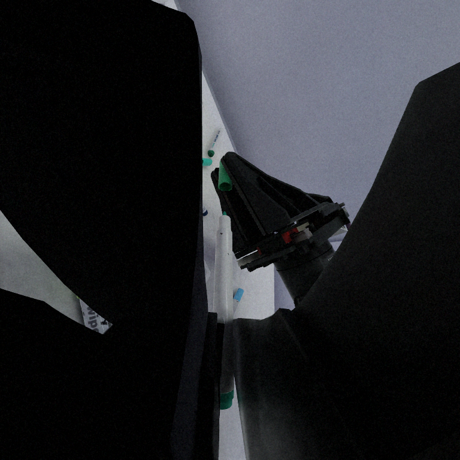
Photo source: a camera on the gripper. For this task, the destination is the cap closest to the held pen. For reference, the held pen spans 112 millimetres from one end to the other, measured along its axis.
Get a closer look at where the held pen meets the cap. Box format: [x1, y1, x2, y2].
[160, 160, 270, 270]
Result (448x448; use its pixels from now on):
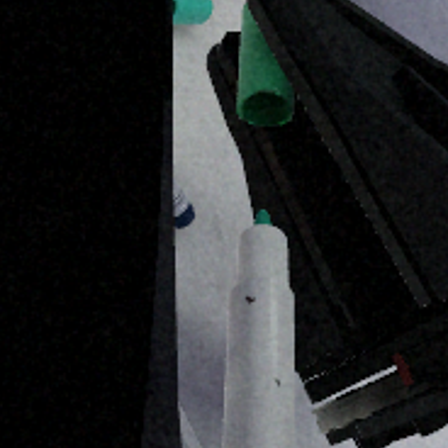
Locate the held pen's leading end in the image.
(263, 210)
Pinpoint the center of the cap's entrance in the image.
(265, 109)
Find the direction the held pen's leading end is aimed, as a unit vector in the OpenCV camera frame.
[0.00, -0.87, 0.49]
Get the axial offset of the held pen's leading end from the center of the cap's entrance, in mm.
25.7
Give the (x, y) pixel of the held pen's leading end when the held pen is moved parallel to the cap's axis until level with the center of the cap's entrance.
(265, 110)
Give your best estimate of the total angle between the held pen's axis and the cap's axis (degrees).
1
